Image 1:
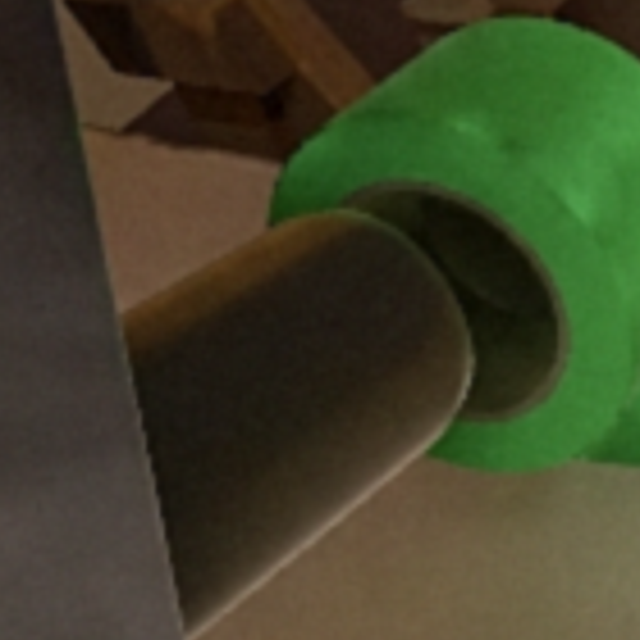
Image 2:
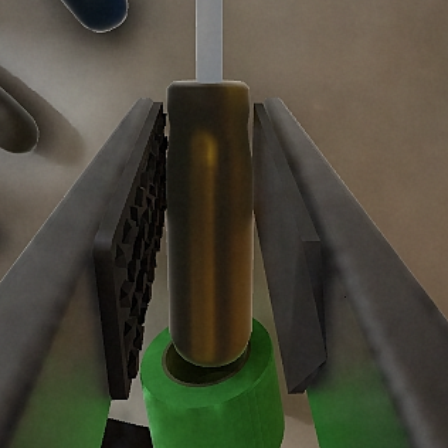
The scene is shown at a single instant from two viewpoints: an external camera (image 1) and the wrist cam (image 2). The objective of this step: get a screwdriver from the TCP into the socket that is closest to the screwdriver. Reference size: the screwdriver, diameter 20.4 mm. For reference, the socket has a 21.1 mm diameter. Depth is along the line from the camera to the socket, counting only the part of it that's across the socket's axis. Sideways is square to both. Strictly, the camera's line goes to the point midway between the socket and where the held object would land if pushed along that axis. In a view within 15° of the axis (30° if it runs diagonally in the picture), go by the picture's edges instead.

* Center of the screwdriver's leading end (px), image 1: (393, 305)
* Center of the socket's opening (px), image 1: (439, 305)
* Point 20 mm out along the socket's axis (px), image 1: (295, 454)
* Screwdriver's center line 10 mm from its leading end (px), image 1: (303, 367)
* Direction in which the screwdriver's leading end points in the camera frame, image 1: [0.57, -0.42, 0.71]
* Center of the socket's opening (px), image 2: (206, 350)
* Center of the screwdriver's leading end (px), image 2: (210, 343)
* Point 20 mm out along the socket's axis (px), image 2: (193, 276)
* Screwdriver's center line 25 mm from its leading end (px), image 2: (209, 249)
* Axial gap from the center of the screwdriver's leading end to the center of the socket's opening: 0.003 m
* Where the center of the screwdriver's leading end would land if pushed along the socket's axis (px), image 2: (212, 355)
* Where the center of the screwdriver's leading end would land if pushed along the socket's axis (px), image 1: (414, 285)
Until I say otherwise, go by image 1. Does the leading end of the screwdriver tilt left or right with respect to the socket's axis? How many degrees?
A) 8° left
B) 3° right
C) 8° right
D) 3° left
C
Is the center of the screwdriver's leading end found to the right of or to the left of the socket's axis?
Left
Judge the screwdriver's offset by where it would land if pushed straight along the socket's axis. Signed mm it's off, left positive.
3 mm
